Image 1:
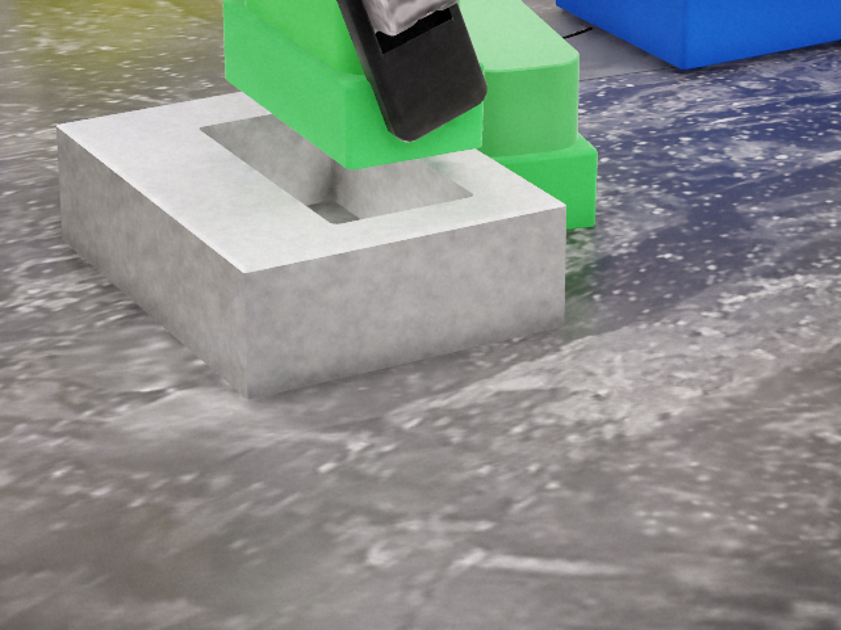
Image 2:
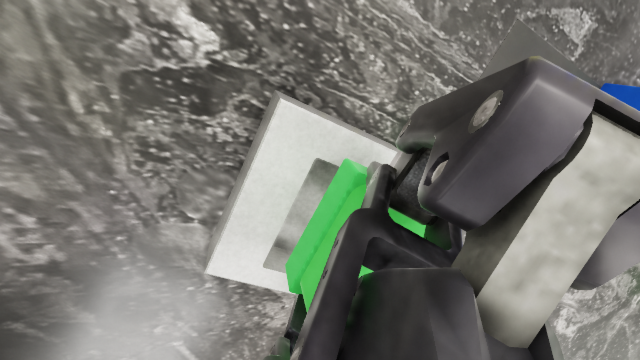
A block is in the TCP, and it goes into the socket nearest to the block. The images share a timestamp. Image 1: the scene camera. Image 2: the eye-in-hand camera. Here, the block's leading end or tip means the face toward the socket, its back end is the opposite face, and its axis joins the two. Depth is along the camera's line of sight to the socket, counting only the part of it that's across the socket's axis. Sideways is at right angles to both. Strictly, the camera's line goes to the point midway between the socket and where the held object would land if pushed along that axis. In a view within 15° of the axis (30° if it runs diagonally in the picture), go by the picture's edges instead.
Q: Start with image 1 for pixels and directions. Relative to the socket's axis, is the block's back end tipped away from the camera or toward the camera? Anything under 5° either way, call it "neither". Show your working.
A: If it were straight, the block would be seen about 70° from end-on
It's seen about 70° from end-on
Its back end leans 70 - 70 = 0°
Answer: neither
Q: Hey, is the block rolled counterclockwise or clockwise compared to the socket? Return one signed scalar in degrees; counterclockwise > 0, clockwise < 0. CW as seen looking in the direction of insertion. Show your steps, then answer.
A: Across its leading end, its midline runs from (283, 122) to (415, 101)
Matched to the socket, that would run from (284, 123) to (414, 100)
So it's rolled about 2° clockwise
Answer: -2
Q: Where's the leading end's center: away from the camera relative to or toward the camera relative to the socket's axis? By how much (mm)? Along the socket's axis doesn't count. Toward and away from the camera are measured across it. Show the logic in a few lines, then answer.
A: Image 1: leading end at (349, 111), socket at (332, 160)
Image 2: leading end at (340, 225), socket at (316, 224)
Let g be the gap along the axis, d the offset away from image 1's camera, and s the offset to the right in image 1
s ≈ 3.9 mm
In image 1 it looks 10.4 mm out along the axis: 0.94 g + 0.35 d = 10.4
In image 2 it looks 10.7 mm across the axis (right is positive): 0.95 d + 0.31 s = 10.7
Solving: g = 7.3 mm, d = 10.0 mm
Answer: Away, 10.0 mm
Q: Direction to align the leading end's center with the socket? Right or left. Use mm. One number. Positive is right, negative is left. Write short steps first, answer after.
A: Leading end at (349, 111), socket at (332, 160)
Gap along the axis ≈ 7.3 mm
Pushed straight in, it lands at (350, 144)
Its miss has a component of 18.2 px right
Scale that way ≈ 4.71 px/mm
Offset = 18.2 / 4.71 = 3.9 mm
Answer: -3.9
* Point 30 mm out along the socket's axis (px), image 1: (330, 25)
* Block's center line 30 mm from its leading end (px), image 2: (360, 262)
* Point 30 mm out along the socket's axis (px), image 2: (330, 260)
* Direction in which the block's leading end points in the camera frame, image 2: [-0.21, -0.39, 0.90]
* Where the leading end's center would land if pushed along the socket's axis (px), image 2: (336, 217)
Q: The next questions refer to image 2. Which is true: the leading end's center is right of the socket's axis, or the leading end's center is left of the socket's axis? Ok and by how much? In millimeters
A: Right, 10.7 mm
